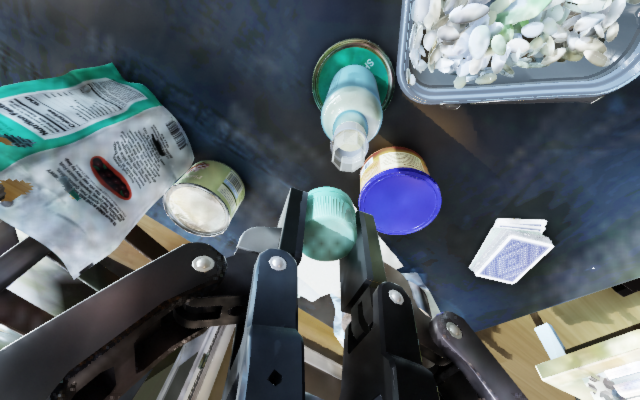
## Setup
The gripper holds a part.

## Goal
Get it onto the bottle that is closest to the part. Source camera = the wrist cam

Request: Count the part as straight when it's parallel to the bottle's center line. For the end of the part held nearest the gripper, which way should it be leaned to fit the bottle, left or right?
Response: left
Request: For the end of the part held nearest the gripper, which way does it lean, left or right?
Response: right
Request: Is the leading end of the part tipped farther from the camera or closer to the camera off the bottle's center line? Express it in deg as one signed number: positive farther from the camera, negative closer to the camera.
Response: 1
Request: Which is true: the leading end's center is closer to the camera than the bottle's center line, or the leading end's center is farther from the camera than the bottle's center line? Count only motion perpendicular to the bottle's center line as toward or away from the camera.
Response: farther
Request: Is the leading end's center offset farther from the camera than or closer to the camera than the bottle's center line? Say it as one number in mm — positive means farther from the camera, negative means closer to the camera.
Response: 3.3
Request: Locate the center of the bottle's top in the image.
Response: [348, 157]
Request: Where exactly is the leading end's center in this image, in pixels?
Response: [326, 209]
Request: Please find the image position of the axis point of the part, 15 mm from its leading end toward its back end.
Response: [326, 231]
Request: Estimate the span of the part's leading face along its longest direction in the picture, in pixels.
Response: 54
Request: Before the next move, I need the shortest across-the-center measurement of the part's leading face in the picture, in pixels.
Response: 43
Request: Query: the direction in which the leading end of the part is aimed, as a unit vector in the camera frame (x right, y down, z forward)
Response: [0.03, -0.58, 0.81]
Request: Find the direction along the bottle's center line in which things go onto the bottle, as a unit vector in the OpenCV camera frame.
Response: [0.12, -0.58, 0.80]
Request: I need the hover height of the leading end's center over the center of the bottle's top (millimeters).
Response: 47.4
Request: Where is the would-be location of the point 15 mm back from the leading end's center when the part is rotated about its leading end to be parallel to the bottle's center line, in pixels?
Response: [322, 231]
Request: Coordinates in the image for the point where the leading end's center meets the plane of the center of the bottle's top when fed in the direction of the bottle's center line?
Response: [334, 160]
